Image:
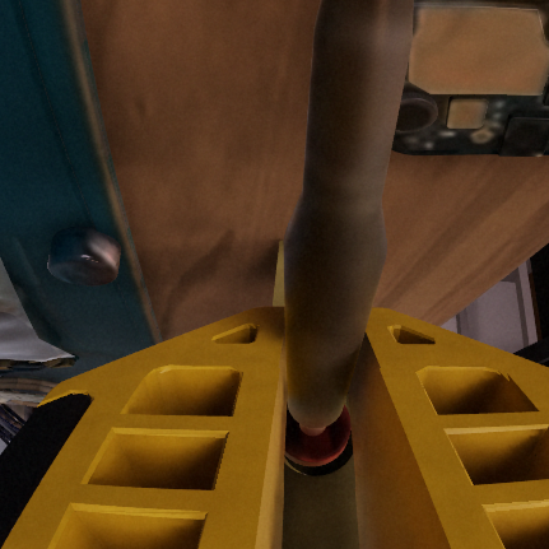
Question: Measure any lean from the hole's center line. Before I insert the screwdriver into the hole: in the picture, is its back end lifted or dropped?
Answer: Lifted

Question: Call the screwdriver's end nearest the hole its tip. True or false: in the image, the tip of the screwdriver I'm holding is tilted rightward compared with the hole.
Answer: False
